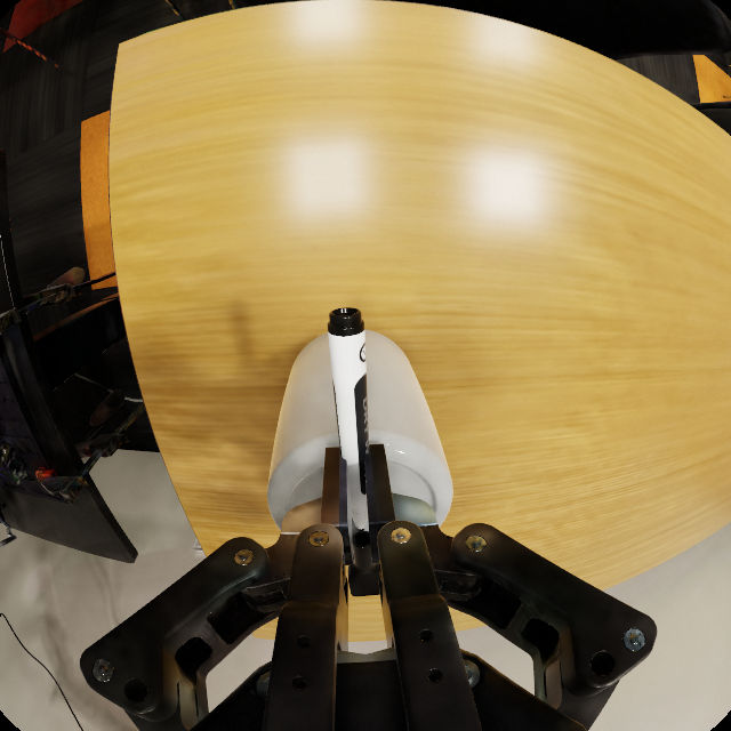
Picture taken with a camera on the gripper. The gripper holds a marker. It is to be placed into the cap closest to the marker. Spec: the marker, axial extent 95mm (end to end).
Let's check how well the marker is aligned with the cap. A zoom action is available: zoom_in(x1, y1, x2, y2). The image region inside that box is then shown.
zoom_in(330, 470, 450, 590)
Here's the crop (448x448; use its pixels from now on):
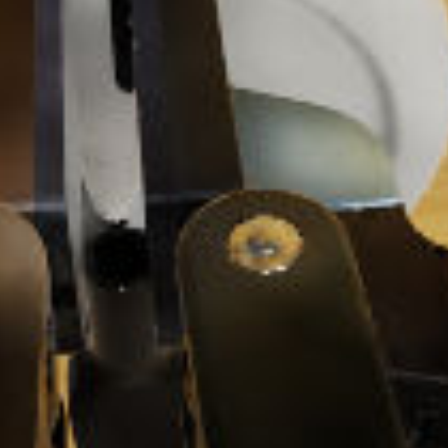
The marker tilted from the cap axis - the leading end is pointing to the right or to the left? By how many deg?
1 deg left
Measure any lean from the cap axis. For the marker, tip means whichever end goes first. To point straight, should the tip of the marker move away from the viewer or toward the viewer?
toward
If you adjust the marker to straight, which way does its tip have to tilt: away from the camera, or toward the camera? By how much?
Toward the camera, 2 degrees
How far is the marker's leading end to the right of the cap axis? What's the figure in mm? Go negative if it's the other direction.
-0.4
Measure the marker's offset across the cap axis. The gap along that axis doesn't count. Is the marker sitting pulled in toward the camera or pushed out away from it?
Pushed out away from the camera, 1.9 mm.
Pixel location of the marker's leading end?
(116, 230)
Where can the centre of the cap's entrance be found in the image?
(122, 256)
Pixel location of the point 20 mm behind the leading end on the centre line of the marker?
(107, 119)
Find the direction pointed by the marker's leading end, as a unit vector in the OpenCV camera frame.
[0.04, 0.90, 0.44]
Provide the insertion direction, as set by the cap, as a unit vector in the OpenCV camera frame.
[0.05, 0.92, 0.40]
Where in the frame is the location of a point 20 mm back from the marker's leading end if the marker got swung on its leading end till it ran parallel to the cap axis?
(104, 113)
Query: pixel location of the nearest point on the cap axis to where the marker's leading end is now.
(121, 242)
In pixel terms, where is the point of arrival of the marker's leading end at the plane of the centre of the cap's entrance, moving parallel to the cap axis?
(118, 244)
